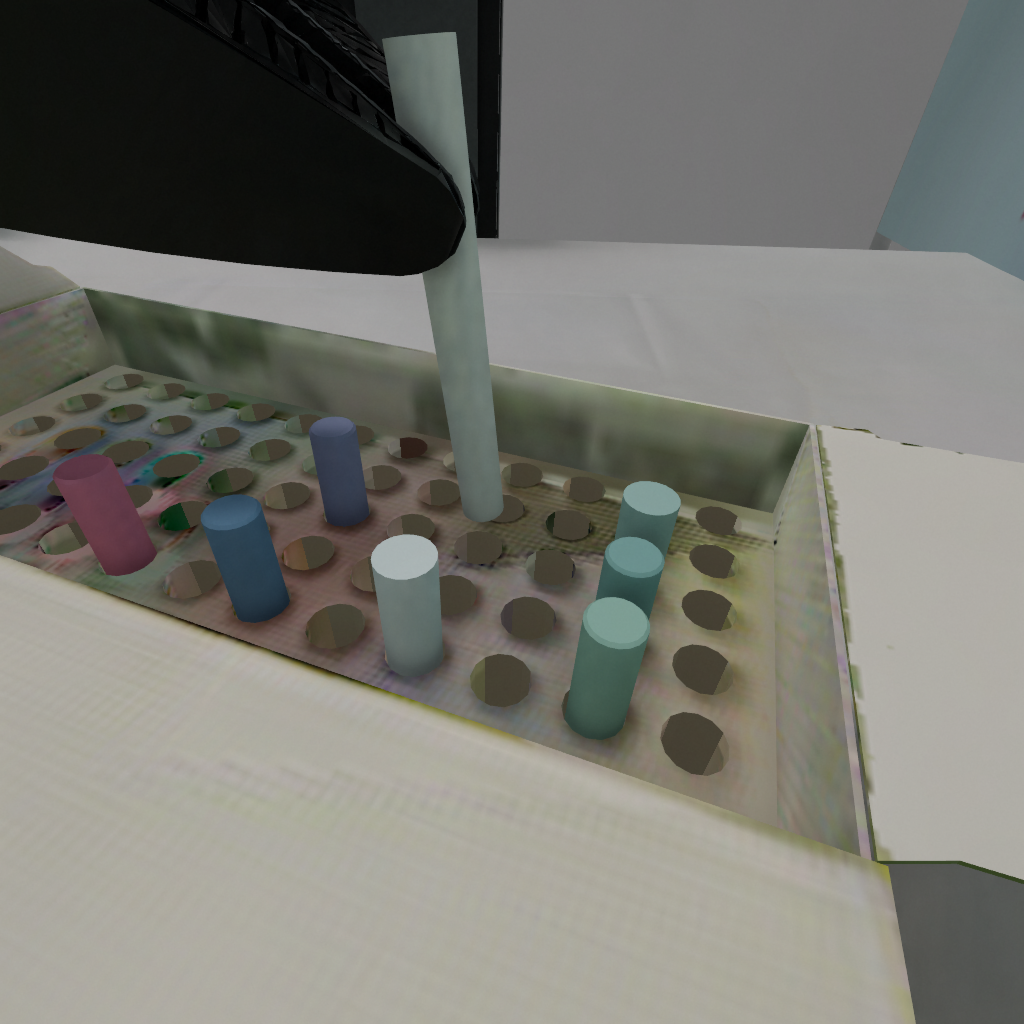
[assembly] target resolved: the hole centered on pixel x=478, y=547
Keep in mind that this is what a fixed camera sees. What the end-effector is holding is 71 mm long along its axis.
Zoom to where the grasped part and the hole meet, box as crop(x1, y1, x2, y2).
crop(370, 410, 650, 690)
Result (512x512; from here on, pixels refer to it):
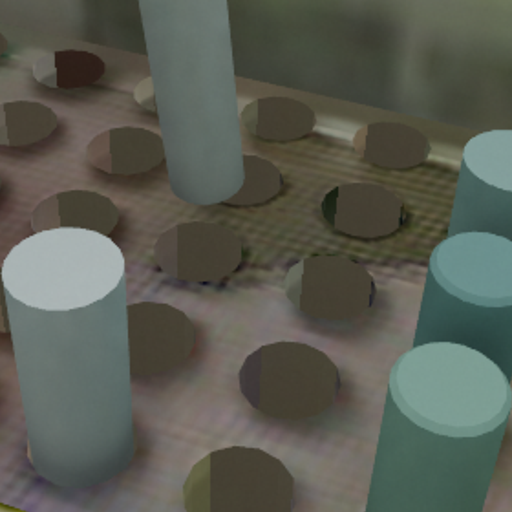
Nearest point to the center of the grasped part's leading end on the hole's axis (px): [198, 244]
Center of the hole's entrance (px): [198, 250]
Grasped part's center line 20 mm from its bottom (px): [185, 17]
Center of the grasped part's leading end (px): [207, 183]
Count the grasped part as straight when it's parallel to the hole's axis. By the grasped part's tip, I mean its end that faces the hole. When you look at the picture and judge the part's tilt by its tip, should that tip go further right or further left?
The tip should go further left.
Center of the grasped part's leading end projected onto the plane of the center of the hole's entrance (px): [207, 189]
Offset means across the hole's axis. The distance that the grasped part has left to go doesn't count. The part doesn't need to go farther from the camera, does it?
No, it doesn't.
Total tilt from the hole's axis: 7°
